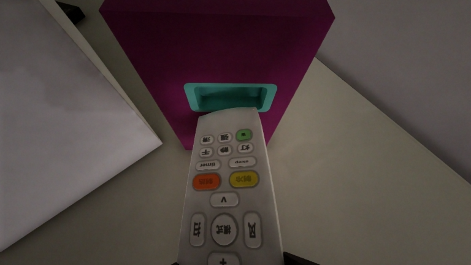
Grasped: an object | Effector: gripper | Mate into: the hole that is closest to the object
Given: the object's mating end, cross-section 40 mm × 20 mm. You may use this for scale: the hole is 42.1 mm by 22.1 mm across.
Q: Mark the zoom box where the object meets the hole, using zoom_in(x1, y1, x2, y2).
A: zoom_in(120, 25, 360, 265)
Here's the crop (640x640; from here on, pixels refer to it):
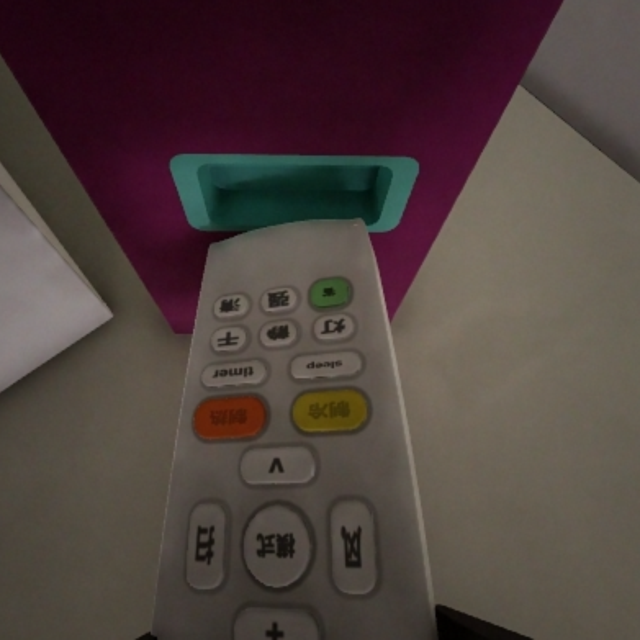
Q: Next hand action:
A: Twist the object 18° clockwise, as seen from its rear end. Move the object 12 mm toward the viewer. Then push it straight in.
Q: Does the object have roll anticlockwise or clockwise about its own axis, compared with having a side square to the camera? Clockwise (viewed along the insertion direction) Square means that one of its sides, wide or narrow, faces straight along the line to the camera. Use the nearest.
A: Anticlockwise
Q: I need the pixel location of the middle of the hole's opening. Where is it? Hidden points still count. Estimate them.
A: (295, 198)
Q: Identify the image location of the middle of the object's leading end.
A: (293, 240)
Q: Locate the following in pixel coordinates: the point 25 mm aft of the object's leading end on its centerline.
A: (294, 335)
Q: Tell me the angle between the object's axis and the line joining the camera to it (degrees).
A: 59°
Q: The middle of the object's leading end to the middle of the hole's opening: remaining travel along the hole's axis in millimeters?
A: 4 mm
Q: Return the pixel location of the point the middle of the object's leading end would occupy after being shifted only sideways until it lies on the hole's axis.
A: (295, 211)
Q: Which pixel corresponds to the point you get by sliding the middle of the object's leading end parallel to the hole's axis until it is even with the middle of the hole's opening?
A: (293, 228)
